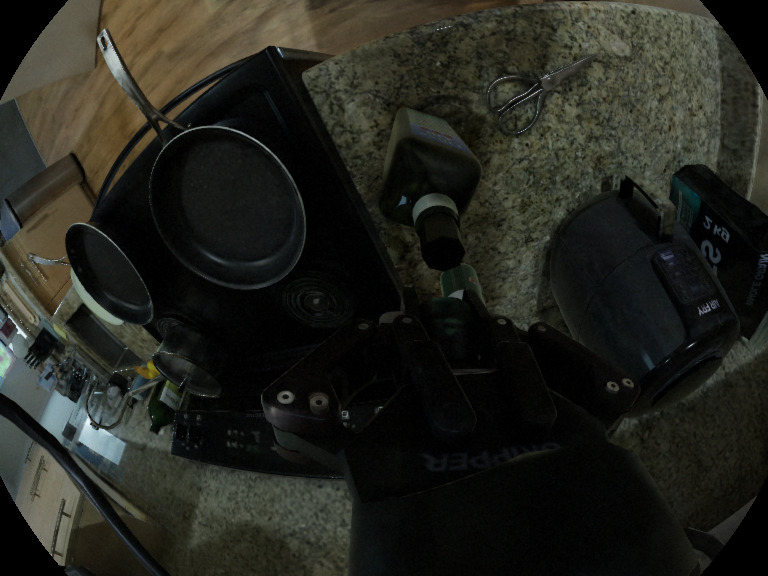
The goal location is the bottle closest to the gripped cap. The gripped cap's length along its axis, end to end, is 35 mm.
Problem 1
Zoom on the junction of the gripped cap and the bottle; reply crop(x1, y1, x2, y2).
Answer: crop(350, 180, 540, 370)
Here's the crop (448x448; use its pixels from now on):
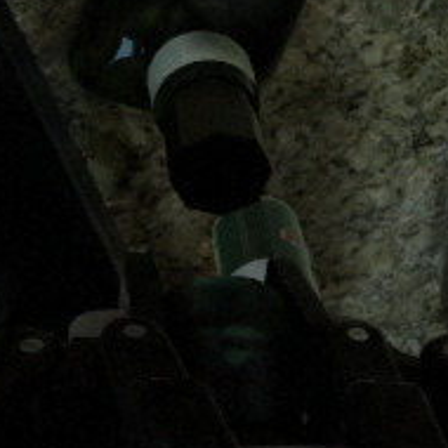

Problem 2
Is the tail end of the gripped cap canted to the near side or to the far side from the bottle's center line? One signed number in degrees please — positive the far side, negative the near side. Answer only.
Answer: 7

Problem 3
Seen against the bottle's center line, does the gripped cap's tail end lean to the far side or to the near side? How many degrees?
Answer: far side, 7 degrees

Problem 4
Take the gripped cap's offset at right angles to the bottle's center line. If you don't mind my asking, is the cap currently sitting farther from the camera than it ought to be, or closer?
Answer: farther

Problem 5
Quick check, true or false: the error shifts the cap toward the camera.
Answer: False

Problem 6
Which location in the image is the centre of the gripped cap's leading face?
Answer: (217, 317)

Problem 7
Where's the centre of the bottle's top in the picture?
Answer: (220, 175)

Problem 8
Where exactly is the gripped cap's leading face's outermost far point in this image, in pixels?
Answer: (223, 352)

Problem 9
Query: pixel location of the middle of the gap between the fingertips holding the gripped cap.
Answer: (205, 291)

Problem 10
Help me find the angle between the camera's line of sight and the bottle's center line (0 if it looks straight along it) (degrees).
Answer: 36 degrees

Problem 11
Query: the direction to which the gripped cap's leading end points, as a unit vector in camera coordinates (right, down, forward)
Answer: [0.02, -0.76, 0.65]

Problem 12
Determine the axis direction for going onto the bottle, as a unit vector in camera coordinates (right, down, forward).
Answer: [0.04, -0.67, 0.74]

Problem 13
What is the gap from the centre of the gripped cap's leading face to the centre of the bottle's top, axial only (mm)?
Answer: 30.2 mm

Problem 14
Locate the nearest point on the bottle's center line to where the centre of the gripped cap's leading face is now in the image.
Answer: (236, 259)

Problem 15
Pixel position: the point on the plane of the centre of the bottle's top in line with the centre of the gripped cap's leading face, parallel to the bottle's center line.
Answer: (205, 230)
